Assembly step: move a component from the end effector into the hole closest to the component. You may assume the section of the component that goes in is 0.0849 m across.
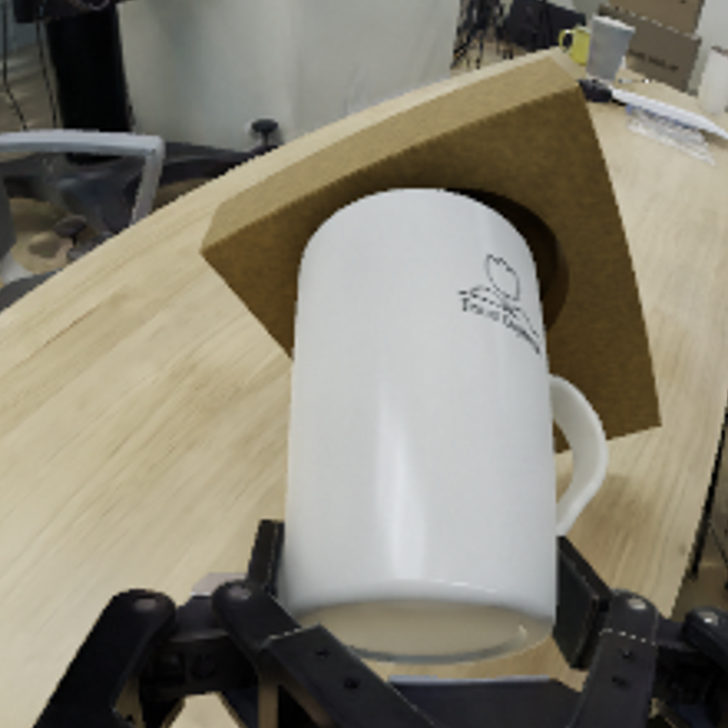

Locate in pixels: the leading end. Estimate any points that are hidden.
x=417, y=284

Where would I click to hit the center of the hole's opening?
x=455, y=290

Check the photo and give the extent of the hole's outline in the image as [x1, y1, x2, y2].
[338, 188, 568, 371]

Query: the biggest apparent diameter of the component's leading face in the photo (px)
234

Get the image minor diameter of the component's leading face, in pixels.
173

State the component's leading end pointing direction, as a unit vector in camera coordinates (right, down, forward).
[0.08, -0.89, 0.45]

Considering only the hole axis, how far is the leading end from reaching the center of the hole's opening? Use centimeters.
0.73 cm

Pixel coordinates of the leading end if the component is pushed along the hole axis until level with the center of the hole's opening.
x=416, y=273

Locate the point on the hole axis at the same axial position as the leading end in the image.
x=457, y=301

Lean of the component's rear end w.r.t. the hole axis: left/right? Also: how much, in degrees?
2 deg left

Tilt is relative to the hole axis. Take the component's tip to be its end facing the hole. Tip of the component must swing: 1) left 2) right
1

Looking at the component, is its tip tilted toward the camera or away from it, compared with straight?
toward

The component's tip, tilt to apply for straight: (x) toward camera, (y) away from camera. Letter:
y

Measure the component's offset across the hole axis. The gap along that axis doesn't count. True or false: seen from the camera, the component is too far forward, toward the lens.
True

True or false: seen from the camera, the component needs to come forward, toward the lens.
False
